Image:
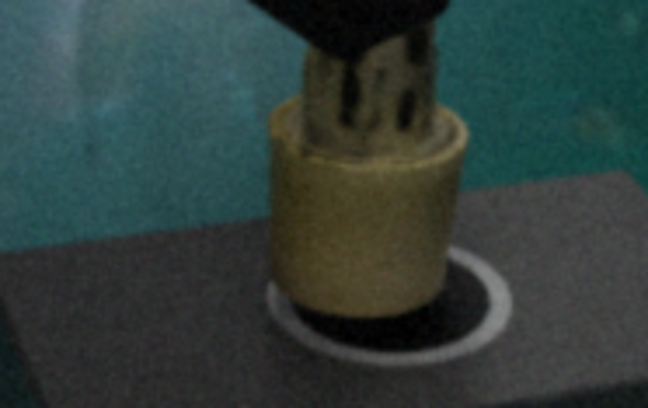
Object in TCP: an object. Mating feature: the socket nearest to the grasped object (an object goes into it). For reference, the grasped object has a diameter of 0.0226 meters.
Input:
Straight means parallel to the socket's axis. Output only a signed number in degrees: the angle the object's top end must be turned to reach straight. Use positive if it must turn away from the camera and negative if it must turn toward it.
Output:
-5

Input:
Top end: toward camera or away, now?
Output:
away

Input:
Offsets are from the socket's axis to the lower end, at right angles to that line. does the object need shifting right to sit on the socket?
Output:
yes

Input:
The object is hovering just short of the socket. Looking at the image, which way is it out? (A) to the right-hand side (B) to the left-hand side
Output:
B
